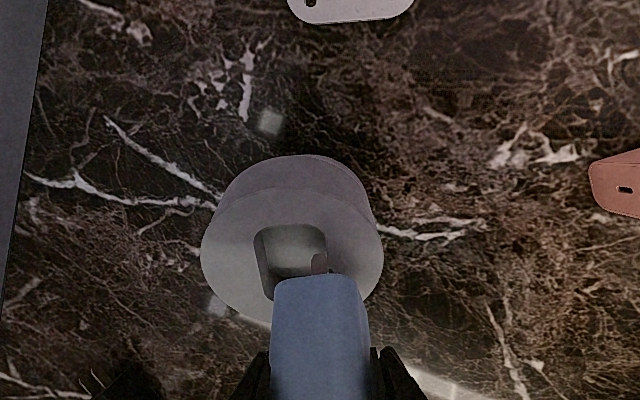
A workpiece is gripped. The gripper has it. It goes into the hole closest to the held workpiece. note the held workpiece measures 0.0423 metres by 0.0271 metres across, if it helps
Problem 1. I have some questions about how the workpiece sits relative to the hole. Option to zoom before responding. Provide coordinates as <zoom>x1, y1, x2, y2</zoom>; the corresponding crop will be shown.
<zoom>120, 30, 490, 400</zoom>
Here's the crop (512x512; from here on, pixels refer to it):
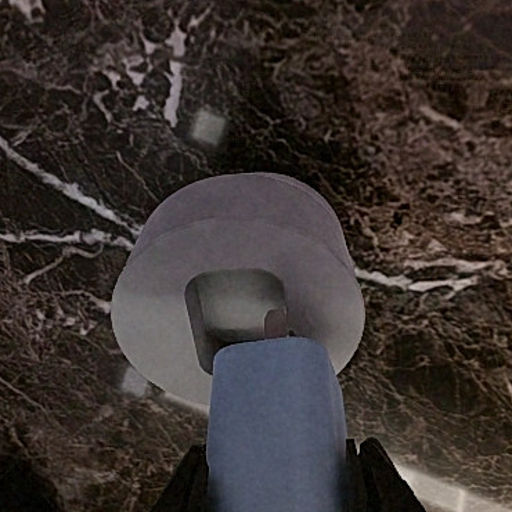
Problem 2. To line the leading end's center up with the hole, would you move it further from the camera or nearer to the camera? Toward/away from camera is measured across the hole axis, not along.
further
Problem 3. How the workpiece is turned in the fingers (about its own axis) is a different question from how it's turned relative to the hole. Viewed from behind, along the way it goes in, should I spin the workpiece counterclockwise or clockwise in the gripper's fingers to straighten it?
clockwise
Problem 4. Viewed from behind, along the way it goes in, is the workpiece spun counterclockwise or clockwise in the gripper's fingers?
counterclockwise
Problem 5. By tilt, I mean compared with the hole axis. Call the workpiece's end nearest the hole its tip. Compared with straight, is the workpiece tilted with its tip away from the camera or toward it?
It's tilted with its tip toward the camera.
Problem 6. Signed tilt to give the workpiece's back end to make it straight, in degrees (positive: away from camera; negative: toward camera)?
-18°
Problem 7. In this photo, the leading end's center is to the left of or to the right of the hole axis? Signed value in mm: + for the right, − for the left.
+12
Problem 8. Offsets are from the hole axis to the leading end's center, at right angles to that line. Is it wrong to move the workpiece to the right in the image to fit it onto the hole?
Yes
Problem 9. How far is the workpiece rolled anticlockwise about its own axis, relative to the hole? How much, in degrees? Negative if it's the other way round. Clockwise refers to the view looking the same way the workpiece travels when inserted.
+11
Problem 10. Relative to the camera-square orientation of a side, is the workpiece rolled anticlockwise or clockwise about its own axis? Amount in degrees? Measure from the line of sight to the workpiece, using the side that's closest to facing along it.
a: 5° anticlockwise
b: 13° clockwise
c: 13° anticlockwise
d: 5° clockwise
c
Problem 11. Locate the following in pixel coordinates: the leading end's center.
(281, 321)
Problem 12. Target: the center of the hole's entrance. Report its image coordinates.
(239, 328)
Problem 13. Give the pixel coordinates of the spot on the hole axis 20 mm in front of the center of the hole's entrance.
(236, 381)
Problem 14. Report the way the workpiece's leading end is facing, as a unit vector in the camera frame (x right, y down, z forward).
[-0.01, -0.76, 0.66]
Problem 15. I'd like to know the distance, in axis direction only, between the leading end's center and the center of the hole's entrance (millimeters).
6 mm
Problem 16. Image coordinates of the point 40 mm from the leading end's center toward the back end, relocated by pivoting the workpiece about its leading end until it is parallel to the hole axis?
(288, 457)
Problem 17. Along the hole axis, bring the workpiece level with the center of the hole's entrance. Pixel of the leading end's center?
(280, 307)
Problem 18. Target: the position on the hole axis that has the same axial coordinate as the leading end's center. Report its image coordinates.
(238, 343)
